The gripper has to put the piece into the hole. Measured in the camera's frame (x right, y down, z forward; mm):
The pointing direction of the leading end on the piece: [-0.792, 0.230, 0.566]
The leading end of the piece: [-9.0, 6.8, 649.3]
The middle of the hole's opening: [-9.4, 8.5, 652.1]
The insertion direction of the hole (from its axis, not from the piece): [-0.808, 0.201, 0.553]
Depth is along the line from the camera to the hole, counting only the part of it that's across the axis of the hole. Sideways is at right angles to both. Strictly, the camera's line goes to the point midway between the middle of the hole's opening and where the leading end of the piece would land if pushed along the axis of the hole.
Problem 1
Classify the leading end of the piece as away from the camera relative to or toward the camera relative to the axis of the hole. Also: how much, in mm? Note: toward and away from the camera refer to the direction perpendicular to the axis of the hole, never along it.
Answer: 2.0 mm toward
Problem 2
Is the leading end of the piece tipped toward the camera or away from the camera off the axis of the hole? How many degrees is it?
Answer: 1° away
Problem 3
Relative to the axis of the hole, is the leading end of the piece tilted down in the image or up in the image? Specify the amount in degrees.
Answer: 2° down
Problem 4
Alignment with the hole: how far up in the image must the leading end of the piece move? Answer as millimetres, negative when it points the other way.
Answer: -1.5
